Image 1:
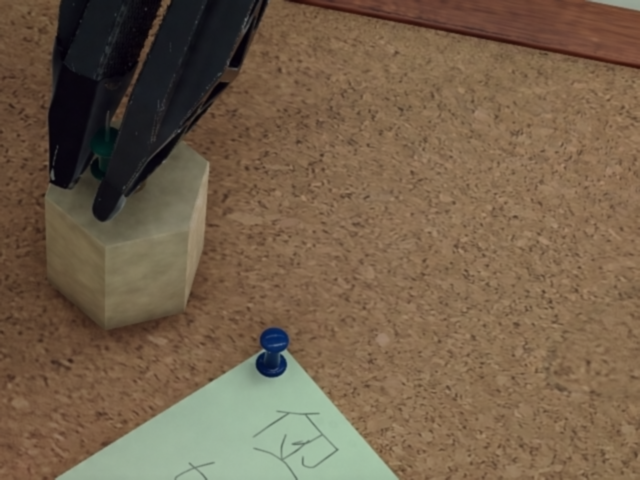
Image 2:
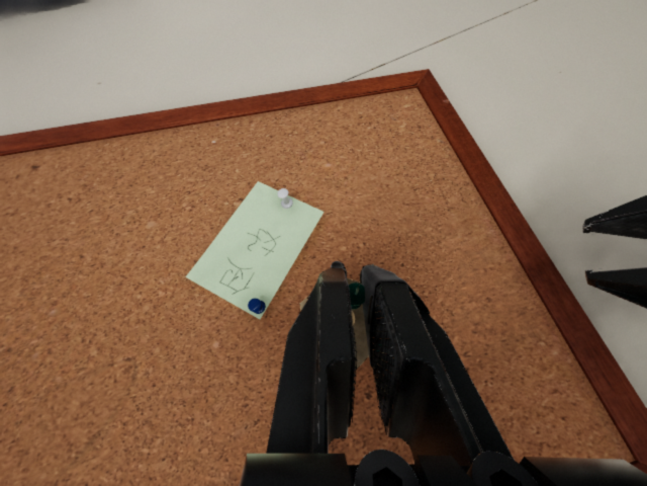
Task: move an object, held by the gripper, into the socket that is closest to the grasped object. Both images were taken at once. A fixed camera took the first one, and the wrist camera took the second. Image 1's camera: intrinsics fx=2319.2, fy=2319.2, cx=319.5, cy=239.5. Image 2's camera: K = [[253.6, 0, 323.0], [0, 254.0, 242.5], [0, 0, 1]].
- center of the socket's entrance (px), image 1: (127, 178)
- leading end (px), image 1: (105, 171)
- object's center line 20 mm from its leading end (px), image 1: (108, 121)
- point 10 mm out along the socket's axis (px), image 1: (128, 153)
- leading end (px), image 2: (352, 300)
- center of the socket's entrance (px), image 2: (344, 318)
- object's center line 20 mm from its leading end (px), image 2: (358, 288)
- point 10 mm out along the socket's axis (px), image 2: (346, 315)
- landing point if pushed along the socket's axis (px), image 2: (350, 304)
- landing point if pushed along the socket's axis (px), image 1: (105, 191)
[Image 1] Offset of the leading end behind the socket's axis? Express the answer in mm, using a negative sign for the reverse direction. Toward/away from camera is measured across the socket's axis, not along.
-3.8
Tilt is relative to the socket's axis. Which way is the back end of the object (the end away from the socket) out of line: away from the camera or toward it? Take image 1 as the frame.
Toward it
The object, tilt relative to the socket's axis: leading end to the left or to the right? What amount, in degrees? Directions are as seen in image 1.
left, 1°
